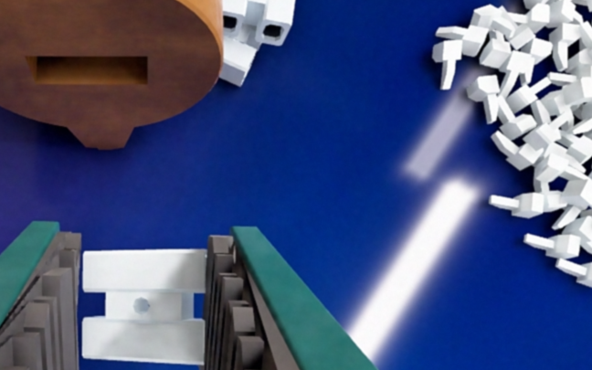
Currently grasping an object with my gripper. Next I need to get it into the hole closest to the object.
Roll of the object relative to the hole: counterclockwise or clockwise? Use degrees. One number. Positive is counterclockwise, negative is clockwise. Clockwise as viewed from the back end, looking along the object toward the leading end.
+19
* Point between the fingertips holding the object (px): [142, 299]
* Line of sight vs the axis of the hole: 59 degrees
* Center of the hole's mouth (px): [89, 71]
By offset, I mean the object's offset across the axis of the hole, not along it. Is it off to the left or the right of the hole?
right
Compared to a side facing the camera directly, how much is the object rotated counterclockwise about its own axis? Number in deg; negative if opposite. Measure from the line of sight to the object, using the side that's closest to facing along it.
+19
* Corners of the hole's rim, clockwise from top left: [24, 56], [147, 56], [147, 84], [36, 84]
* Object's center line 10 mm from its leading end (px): [148, 313]
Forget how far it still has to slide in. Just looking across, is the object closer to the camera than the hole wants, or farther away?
closer
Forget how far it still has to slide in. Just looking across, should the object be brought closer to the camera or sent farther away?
farther away
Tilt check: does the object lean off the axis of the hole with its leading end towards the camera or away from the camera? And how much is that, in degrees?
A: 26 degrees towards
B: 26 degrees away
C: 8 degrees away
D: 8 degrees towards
D
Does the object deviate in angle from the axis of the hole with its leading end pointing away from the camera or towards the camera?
Towards
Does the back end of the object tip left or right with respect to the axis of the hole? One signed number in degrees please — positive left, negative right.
0
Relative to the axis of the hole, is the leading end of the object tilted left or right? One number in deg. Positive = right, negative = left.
0
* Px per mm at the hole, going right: 5.5
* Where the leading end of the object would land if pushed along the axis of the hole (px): [150, 53]
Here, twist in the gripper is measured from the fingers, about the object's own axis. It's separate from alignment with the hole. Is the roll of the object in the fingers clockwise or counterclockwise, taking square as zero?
Counterclockwise
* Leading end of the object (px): [149, 251]
